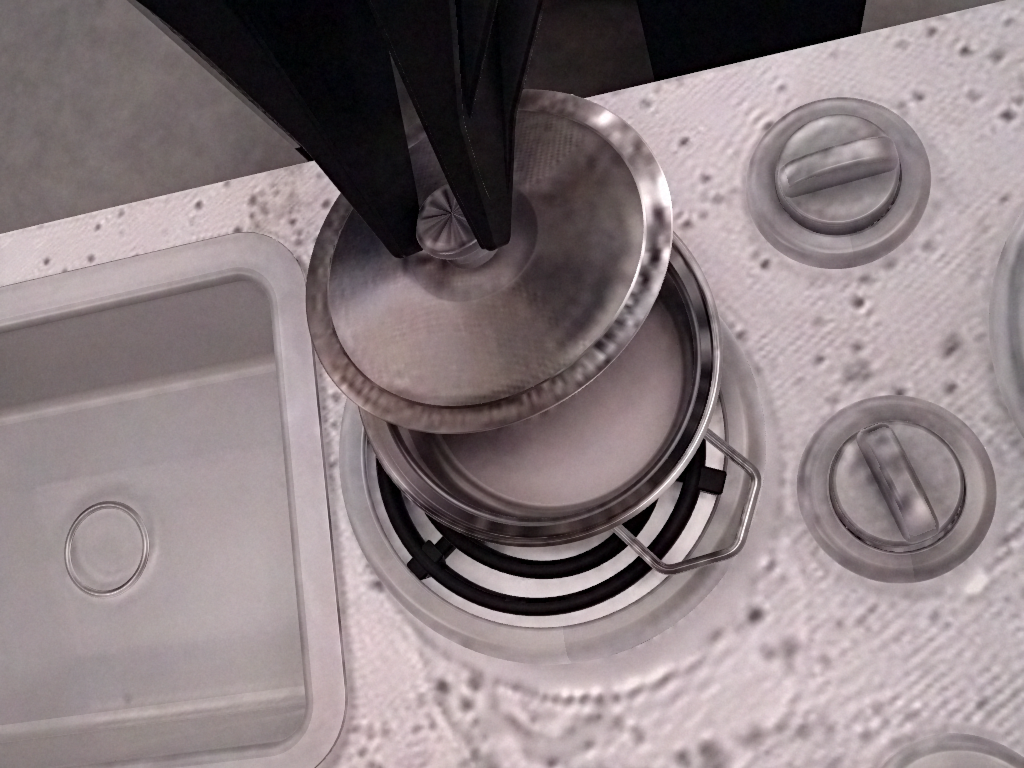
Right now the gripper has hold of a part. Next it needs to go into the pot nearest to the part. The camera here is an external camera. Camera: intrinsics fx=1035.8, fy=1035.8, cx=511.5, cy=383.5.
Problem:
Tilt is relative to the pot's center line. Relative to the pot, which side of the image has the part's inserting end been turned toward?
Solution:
Right

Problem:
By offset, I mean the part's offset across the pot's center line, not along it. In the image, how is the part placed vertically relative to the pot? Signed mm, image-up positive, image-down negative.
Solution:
+19.3 mm

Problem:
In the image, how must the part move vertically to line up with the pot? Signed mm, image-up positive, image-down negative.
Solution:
-19.3 mm

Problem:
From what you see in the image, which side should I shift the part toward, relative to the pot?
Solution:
The right

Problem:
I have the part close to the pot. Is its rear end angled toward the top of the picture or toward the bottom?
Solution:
Top

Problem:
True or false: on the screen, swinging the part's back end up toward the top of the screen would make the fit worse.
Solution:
True
